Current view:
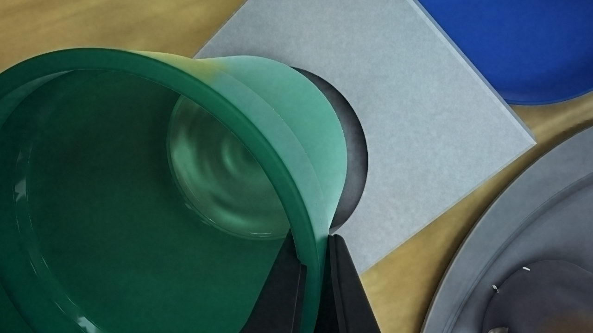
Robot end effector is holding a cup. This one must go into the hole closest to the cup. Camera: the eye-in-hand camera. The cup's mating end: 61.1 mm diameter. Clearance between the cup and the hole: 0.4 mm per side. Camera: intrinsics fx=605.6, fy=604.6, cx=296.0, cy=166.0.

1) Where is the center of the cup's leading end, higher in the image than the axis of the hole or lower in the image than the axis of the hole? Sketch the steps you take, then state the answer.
Leading end at (253, 152), hole at (277, 158)
Gap along the axis ≈ 21.0 mm
Pushed straight in, it lands at (278, 144)
Its miss has a component of 12.7 px toward the top of the picture
Scale that way ≈ 2.99 px/mm
Offset = 12.7 / 2.99 = 4.2 mm
Answer: higher

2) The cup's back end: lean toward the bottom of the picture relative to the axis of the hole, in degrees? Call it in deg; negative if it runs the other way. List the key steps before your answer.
Leading end at (253, 152)
50 mm back along its center line: (182, 206)
If it were straight, that would be at (164, 179)
The difference has a component of 31.2 px toward the bottom of the picture
At about 4.45 px/mm, that's 31.2 / 4.45 = 7.0 mm
Its back end leans asin(7.0 / 50) = 8° that way, so its leading end points toward the top of the picture
Answer: 8

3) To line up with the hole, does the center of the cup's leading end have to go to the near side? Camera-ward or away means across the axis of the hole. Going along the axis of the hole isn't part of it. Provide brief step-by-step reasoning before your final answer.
Leading end at (253, 152), hole at (277, 158)
Gap along the axis ≈ 21.0 mm
Pushed straight in, it lands at (278, 144)
Its miss has a component of 5.7 px to the near side
Scale that way ≈ 2.76 px/mm
Offset = 5.7 / 2.76 = 2.1 mm
Answer: no

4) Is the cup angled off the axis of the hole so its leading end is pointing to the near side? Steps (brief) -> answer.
Leading end at (253, 152)
50 mm back along its center line: (182, 206)
If it were straight, that would be at (164, 179)
The difference has a component of 6.6 px to the near side
At about 3.82 px/mm, that's 6.6 / 3.82 = 1.7 mm
Its back end leans asin(1.7 / 50) = 2° that way, so its leading end points to the far side
Answer: no

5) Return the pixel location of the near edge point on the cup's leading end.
(339, 123)

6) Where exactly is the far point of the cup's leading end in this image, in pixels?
(176, 179)

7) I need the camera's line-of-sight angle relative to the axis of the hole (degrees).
23

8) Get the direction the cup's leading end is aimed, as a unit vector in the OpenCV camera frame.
[0.26, -0.27, 0.93]

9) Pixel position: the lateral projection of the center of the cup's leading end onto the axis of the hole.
(252, 167)
